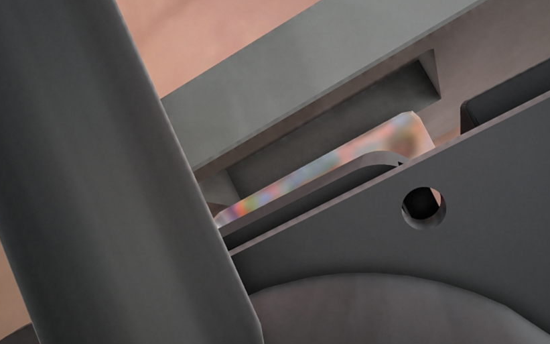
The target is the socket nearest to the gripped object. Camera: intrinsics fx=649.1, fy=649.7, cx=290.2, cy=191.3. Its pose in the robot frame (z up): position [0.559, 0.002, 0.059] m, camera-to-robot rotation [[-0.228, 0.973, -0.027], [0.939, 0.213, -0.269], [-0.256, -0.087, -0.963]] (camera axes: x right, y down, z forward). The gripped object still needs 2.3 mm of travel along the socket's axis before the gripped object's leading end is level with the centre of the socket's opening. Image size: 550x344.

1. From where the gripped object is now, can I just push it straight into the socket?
No. Tilt the gripped object's rear end 4° farther from the camera, pivoting on its leading end. Shift the gripped object 3.2 mm right and 26.0 mm closer to the camera. Then slide it straight in.

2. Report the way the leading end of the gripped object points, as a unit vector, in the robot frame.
[-0.76, -0.65, -0.07]

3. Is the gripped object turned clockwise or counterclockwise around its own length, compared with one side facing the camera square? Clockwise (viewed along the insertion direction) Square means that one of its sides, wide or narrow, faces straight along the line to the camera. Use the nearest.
counterclockwise

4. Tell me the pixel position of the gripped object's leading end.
(326, 177)

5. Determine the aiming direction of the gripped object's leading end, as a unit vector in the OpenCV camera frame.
[-0.42, -0.87, 0.26]

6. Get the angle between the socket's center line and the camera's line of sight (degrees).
76°

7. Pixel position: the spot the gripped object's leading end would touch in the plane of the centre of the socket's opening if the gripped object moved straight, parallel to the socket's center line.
(321, 170)

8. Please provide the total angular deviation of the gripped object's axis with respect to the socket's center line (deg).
4°
